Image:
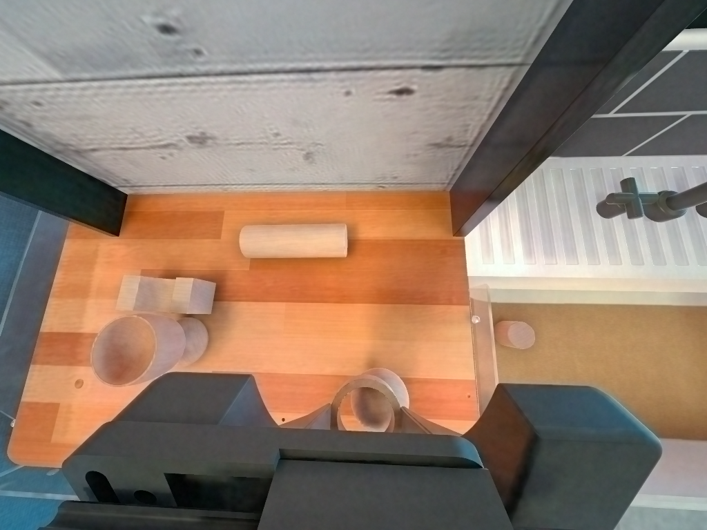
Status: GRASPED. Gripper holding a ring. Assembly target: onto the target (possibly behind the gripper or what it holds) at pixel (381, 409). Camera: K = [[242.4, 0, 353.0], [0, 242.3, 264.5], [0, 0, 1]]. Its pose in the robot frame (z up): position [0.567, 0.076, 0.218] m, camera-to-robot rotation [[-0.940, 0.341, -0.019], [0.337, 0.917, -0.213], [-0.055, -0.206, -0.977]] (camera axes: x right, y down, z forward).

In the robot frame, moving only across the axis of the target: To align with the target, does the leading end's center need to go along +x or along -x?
-x

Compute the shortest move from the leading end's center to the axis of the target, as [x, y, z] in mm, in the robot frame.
[-9.0, 3.7, 0.0]

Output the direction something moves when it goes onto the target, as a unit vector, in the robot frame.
[0.00, 0.00, -1.00]

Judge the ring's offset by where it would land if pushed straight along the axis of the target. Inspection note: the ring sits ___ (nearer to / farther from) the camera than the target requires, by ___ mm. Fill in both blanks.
Nearer to, 1.0 mm

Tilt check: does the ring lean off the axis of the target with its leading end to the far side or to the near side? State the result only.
far side

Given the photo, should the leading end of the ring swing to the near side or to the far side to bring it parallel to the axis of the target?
near side

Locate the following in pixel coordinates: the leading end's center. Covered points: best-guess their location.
(365, 410)

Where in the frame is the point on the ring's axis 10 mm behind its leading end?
(365, 415)

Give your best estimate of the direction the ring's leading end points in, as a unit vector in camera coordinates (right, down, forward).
[0.04, 0.27, 0.96]

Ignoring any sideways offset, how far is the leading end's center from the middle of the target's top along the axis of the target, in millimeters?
3.1 mm

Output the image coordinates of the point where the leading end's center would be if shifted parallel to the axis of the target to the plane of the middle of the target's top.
(365, 408)

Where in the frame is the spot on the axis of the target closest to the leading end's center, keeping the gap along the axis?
(381, 411)
